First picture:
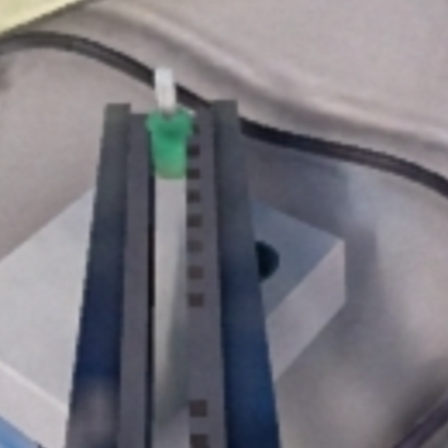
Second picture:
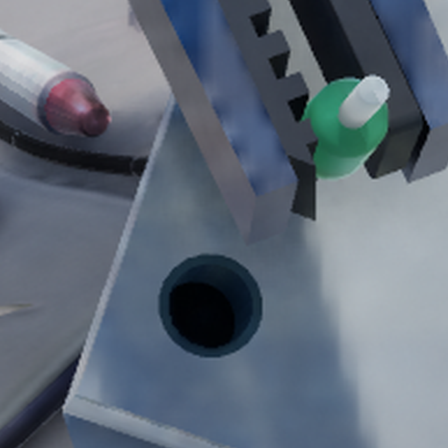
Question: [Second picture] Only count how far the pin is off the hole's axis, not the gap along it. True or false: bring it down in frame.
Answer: True

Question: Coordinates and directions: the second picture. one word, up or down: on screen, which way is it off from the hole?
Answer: up

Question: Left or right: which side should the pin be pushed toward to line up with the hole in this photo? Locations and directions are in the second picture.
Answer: left

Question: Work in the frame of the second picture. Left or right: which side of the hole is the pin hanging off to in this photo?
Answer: right

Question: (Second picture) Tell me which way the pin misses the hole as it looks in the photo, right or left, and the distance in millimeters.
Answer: Right, 6 millimeters
